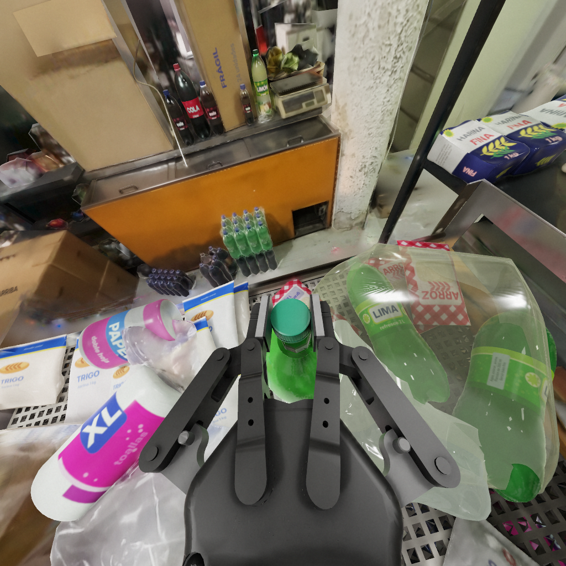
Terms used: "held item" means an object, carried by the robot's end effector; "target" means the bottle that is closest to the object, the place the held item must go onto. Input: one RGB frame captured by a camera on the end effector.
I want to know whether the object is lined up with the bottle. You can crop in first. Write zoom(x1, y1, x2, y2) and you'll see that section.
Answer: zoom(240, 270, 340, 370)
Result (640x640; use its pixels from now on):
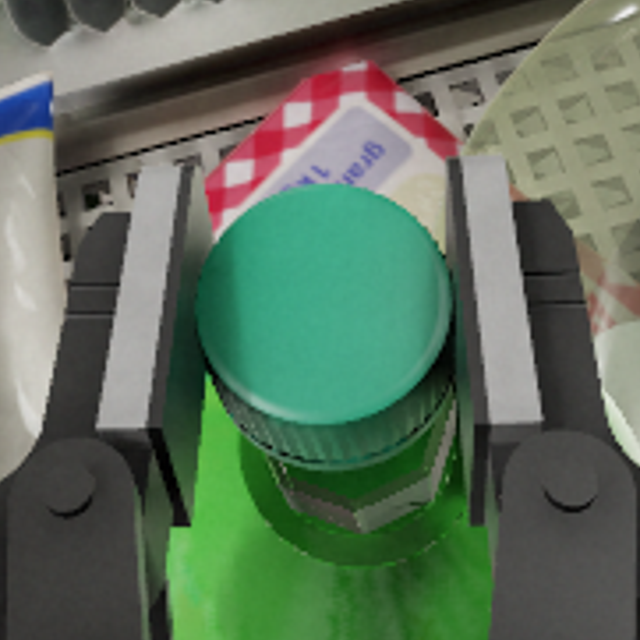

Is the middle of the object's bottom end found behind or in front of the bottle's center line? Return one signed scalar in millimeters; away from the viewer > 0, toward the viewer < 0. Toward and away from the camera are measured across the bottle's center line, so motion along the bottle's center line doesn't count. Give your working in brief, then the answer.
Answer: Leading end at (333, 345), bottle at (350, 403)
Gap along the axis ≈ 2.3 mm
Pushed straight on, it lands at (335, 351)
Its miss has a component of 53.8 px away from the viewer
Scale that way ≈ 7.71 px/mm
Offset = 53.8 / 7.71 = 7.0 mm
Final answer: 7.0

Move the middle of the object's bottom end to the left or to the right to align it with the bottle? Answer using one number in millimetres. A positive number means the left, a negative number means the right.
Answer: 0.0
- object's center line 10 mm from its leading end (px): (326, 315)
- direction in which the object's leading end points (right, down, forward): [0.12, 0.53, 0.84]
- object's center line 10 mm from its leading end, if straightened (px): (325, 316)
